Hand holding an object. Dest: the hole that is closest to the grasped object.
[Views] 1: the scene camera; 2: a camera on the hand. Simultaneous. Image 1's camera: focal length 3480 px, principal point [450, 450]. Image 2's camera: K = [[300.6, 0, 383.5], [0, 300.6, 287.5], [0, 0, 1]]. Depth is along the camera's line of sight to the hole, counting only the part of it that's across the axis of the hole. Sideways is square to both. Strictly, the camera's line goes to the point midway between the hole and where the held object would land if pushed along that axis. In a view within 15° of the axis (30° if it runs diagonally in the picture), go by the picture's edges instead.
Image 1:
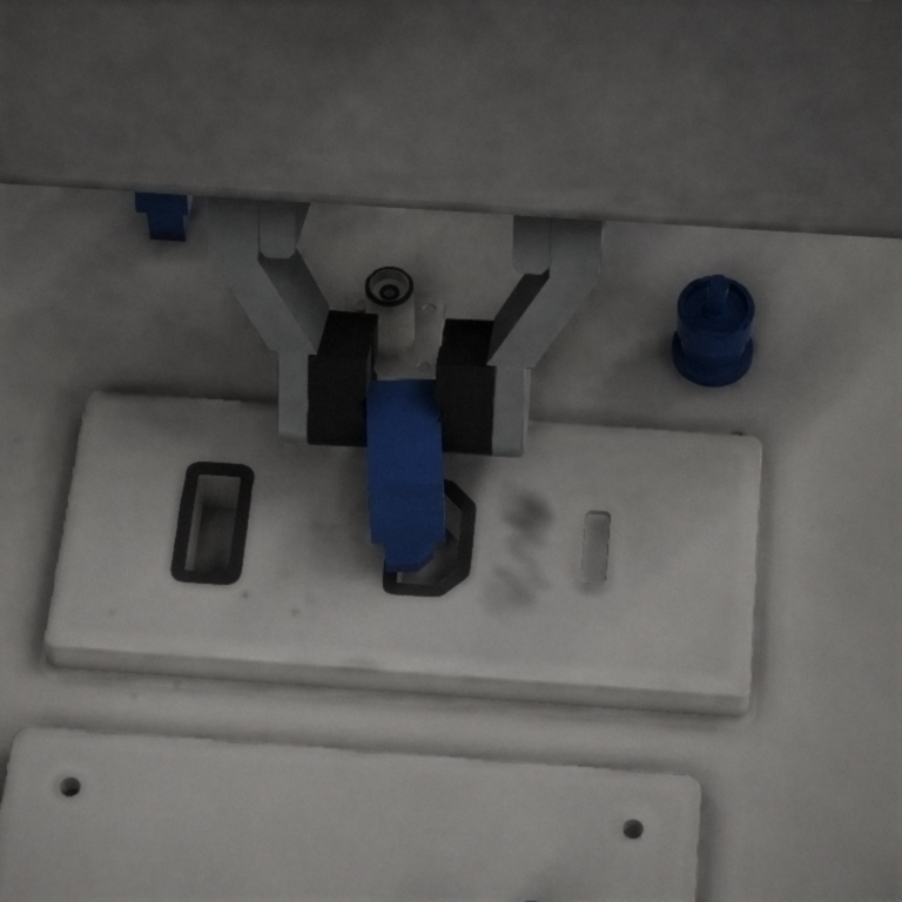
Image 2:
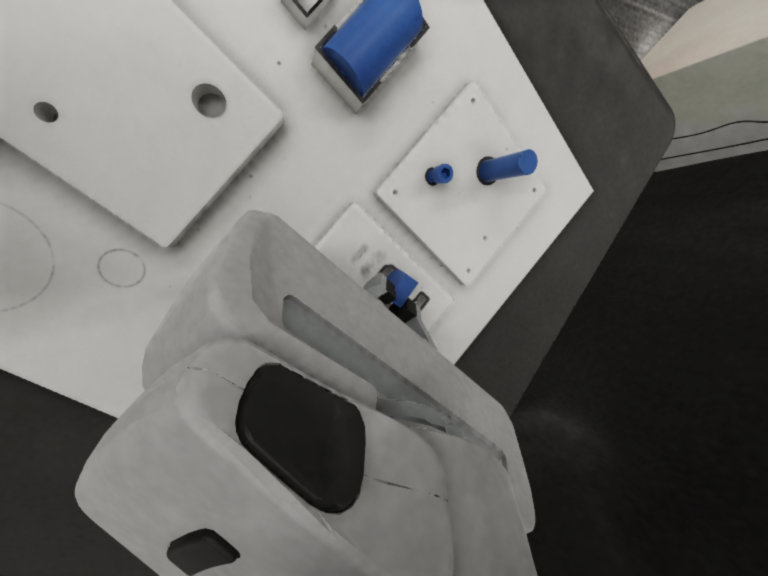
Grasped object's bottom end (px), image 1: [408, 528]
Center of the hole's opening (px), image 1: [430, 536]
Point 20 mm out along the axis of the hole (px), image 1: [428, 473]
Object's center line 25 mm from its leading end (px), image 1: [405, 438]
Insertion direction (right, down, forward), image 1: [0.01, 0.54, 0.84]
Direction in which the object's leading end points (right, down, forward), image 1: [0.01, 0.59, 0.81]
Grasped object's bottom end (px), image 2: [390, 281]
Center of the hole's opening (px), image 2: [385, 278]
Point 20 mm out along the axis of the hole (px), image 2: [394, 283]
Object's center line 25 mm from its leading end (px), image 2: [402, 290]
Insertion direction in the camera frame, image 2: [-0.33, -0.21, 0.92]
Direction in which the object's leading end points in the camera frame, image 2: [-0.29, -0.27, 0.92]
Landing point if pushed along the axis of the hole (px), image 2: [388, 280]
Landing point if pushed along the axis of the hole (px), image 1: [409, 538]
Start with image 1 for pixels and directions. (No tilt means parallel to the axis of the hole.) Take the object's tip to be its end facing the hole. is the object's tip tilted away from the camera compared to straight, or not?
no
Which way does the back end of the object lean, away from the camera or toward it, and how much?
Away from the camera, 4 degrees.
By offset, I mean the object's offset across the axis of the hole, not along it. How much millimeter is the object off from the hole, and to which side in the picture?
4 mm to the left
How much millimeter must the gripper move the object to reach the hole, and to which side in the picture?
4 mm to the right
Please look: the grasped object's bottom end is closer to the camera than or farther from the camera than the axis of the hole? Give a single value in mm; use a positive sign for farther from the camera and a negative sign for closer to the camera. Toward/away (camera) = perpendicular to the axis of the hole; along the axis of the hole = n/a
0
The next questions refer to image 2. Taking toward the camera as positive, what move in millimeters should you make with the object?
4 mm
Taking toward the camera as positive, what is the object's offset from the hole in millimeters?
-4 mm
